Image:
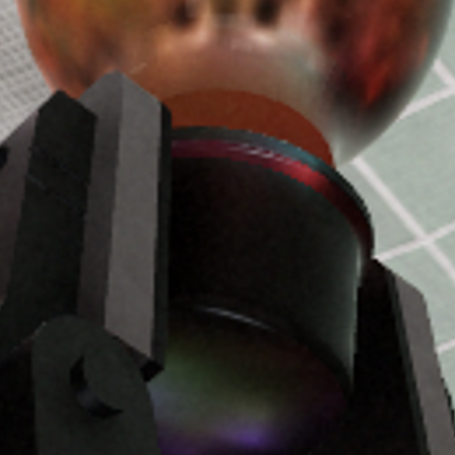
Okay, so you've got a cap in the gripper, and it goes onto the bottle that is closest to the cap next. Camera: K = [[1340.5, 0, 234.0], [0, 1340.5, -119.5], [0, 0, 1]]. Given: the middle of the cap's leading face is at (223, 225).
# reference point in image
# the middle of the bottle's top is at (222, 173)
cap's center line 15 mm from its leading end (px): (205, 345)
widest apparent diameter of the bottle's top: 227 px
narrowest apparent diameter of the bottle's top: 161 px
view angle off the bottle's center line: 46 deg
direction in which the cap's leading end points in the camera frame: [0.12, -0.62, 0.77]
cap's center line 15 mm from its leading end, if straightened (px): (216, 337)
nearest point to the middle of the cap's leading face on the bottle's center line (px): (219, 227)
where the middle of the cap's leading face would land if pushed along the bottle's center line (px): (225, 171)

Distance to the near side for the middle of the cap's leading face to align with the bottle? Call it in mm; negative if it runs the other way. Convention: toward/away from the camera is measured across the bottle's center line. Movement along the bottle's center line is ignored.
0

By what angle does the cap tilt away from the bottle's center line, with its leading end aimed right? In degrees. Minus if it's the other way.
4

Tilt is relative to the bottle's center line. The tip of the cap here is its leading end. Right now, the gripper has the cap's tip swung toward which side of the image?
Right

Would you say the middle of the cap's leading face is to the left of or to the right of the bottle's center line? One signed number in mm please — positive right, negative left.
0

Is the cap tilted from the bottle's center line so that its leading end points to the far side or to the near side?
near side

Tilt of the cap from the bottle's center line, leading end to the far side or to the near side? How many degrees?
6 deg to the near side
